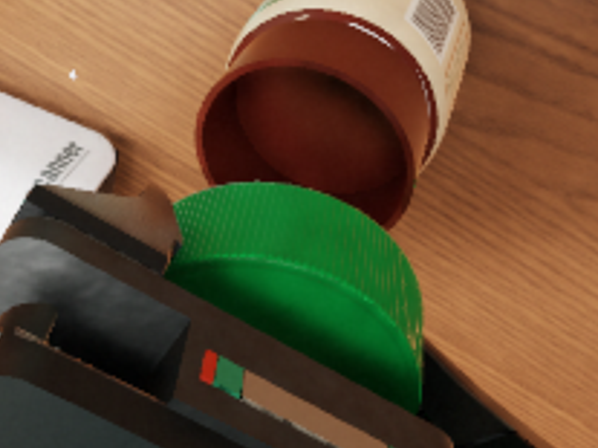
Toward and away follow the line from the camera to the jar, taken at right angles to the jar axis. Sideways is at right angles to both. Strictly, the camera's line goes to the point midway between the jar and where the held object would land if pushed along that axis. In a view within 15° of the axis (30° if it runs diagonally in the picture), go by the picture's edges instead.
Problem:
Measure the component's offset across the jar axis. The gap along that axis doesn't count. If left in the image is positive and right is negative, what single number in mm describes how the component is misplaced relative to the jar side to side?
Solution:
-8.8 mm
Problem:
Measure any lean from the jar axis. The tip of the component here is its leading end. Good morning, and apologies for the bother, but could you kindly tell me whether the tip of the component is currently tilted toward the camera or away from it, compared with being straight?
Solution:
Away
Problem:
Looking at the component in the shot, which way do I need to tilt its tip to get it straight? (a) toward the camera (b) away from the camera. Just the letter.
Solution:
a
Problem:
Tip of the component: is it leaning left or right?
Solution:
Left.
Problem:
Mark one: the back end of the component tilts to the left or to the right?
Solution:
right
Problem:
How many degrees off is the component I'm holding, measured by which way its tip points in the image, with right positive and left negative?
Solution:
-9°
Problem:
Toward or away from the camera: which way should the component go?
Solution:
Toward the camera
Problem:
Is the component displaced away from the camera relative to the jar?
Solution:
Yes
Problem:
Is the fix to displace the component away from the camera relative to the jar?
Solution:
No
